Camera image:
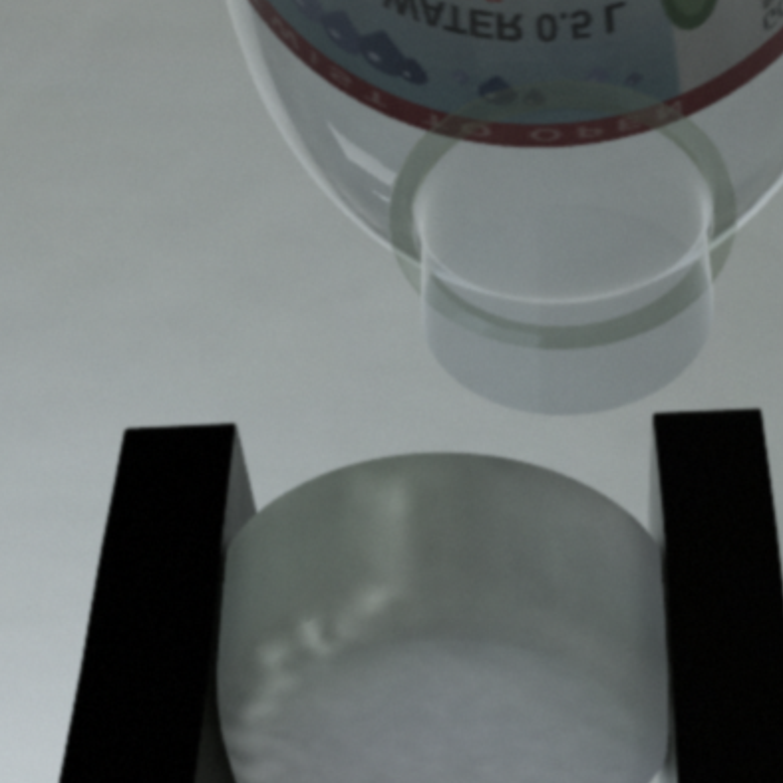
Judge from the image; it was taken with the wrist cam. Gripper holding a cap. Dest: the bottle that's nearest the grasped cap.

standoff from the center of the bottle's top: 32.0 mm
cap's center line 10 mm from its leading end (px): (444, 731)
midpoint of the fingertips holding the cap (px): (447, 506)
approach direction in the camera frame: [-0.04, -0.77, 0.64]
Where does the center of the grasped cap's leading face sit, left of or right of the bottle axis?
left
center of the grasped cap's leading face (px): (446, 599)
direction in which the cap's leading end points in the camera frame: [-0.04, -0.76, 0.65]
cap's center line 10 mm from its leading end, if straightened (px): (444, 732)
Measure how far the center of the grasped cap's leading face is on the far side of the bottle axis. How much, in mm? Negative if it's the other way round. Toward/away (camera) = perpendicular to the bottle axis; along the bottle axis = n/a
-6.7
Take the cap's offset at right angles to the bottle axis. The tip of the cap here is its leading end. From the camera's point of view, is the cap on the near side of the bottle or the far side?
The near side.
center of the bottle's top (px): (567, 316)
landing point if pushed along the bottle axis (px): (449, 252)
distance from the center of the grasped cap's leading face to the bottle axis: 11.0 mm
